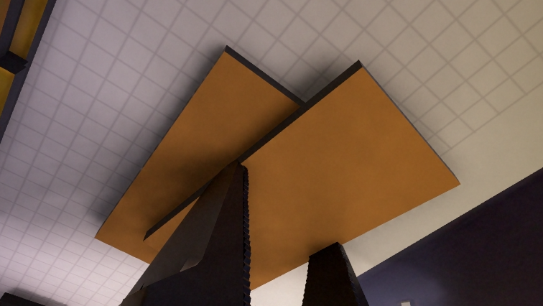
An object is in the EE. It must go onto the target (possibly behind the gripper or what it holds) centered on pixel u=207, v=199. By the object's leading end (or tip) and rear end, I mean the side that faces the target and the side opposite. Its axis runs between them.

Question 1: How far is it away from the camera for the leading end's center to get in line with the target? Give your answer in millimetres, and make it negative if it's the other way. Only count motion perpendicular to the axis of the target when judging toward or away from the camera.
+2.2

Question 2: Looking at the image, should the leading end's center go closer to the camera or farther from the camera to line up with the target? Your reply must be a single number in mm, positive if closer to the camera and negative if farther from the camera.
-2.2

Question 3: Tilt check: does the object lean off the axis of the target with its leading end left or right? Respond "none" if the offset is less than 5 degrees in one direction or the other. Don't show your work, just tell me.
none

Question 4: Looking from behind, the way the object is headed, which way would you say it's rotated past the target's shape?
Clockwise.

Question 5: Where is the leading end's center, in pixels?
[282, 204]

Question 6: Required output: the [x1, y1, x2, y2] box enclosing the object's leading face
[137, 58, 453, 288]

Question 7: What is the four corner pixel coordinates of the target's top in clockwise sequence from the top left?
[227, 47], [364, 152], [196, 286], [84, 236]

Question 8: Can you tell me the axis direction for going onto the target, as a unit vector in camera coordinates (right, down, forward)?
[0.03, -0.59, 0.80]

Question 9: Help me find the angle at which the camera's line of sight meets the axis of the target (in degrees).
46

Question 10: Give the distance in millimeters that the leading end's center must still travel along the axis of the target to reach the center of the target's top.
1.1 mm

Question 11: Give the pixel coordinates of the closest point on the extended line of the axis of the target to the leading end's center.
[206, 203]

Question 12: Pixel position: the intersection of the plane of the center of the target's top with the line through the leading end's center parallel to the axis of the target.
[282, 200]
